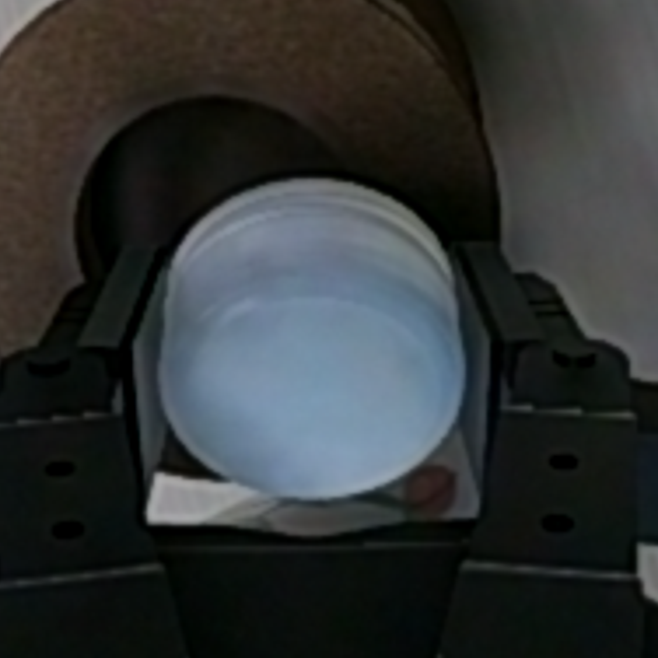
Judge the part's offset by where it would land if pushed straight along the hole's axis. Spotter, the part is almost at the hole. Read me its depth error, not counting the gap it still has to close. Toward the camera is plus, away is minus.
-4.5 mm

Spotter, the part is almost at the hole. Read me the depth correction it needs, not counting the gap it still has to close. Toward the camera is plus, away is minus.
+4.5 mm

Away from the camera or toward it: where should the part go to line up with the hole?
Toward it

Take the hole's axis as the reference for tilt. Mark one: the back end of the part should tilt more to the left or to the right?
left

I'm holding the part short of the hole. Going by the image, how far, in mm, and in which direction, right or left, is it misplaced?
14.7 mm, right

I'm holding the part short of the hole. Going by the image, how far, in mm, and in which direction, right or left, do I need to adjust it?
14.7 mm, left

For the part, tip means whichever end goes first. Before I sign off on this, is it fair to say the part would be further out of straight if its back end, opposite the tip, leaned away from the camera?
Yes

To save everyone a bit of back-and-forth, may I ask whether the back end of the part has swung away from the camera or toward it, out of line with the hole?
Away
